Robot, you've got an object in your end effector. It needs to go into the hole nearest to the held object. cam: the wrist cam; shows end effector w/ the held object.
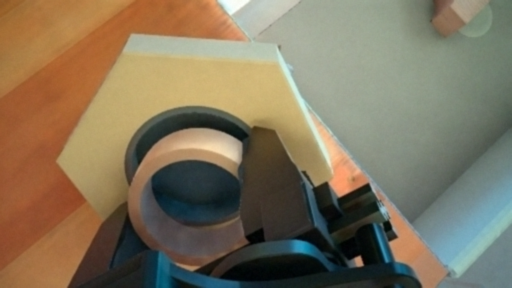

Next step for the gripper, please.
Tilt the object's tail end 5° right and 6° farther from the camera, pivoting on its leading end. Move the object 2.1 mm left and 2.3 mm closer to the camera. Then push it straight in.
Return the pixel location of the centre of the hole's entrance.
x=197, y=170
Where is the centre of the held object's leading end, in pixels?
x=202, y=185
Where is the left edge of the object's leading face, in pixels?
x=139, y=177
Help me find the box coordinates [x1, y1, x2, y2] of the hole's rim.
[131, 112, 261, 221]
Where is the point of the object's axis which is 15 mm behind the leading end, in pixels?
x=195, y=210
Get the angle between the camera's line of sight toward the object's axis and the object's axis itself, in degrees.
30°
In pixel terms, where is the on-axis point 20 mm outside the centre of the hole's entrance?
x=193, y=208
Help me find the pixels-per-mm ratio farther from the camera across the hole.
2.6
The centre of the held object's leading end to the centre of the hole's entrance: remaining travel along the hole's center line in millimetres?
5.2 mm
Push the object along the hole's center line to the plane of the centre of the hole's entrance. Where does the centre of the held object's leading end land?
x=203, y=176
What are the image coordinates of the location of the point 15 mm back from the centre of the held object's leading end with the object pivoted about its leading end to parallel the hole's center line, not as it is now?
x=199, y=215
